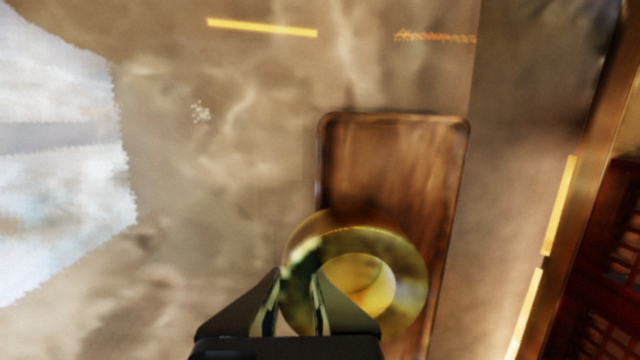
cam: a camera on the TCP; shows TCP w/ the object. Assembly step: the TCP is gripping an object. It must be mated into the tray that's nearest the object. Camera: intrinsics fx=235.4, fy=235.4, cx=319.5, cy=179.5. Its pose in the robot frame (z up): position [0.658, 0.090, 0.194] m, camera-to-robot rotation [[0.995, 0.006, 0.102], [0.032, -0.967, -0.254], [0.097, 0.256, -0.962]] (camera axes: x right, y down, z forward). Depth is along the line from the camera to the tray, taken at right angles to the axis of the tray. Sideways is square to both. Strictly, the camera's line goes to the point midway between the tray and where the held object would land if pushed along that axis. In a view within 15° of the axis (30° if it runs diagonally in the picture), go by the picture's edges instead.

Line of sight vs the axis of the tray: 40 degrees
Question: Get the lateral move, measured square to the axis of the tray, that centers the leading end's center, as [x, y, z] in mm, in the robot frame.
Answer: [32.9, -9.9, 0.0]
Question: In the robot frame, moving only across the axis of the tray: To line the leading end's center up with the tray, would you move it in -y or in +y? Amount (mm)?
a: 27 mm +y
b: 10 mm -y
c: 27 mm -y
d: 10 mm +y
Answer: b
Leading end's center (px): (346,262)
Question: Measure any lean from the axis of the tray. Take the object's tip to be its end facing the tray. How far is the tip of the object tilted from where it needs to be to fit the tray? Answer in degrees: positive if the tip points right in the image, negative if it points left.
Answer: +4°
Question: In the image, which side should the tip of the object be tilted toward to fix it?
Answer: Left
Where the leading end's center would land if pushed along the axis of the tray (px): (344,256)
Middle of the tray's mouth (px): (381,266)
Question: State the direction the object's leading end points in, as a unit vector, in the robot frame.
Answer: [0.05, 0.04, -1.00]
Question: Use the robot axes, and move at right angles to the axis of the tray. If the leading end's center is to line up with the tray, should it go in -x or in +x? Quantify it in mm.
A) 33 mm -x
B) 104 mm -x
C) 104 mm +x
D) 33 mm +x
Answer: D
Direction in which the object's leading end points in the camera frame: [-0.05, -0.29, 0.96]
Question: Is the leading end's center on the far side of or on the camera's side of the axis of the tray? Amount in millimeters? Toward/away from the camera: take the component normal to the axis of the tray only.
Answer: Camera's side, 23 mm
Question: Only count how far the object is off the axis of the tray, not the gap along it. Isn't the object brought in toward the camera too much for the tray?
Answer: Yes
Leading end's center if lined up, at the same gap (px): (385,271)
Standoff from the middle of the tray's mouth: 8 mm
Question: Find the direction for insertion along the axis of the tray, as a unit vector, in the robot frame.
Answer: [0.00, 0.00, -1.00]
